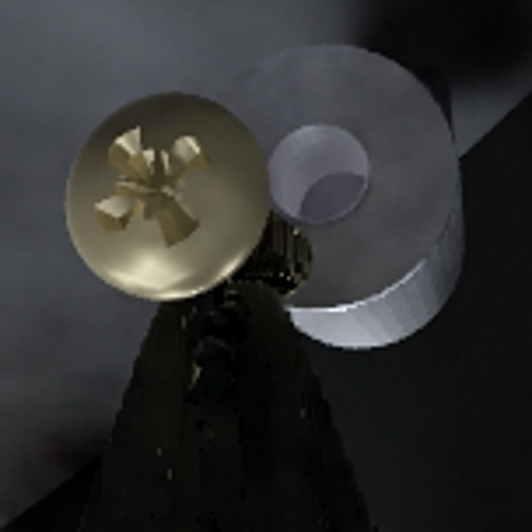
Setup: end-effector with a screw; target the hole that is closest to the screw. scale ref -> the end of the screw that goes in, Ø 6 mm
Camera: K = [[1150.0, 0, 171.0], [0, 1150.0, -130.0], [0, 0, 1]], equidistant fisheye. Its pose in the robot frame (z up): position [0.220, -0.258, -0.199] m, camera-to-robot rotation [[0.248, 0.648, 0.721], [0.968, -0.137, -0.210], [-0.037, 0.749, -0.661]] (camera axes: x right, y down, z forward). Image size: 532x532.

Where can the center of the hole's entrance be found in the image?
(318, 173)
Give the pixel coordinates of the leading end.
(274, 260)
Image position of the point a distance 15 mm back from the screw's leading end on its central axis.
(217, 226)
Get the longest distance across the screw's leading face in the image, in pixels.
78
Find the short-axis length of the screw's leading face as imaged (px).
74
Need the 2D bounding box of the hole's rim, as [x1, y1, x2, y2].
[267, 124, 368, 222]
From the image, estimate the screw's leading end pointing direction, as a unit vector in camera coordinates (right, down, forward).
[0.33, 0.45, 0.83]
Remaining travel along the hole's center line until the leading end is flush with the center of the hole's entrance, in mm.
2.2 mm
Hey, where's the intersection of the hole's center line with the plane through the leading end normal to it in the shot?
(314, 166)
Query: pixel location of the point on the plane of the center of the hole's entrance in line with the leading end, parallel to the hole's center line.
(279, 265)
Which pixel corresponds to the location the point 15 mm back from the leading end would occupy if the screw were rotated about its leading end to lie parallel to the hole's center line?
(235, 224)
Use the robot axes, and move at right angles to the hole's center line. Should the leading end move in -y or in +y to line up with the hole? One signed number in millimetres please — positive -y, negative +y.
-3.5
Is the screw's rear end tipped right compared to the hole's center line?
no
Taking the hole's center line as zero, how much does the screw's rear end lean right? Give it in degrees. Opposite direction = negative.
-5
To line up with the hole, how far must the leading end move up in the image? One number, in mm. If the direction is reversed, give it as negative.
7.2
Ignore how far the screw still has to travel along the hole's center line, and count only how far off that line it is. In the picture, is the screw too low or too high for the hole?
It's too low in the picture.
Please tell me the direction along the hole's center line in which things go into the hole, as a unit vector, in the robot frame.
[0.98, 0.00, -0.22]
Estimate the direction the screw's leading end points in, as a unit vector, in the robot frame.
[0.97, 0.08, -0.22]
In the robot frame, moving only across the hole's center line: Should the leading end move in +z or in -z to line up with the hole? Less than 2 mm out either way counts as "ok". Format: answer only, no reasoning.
-z
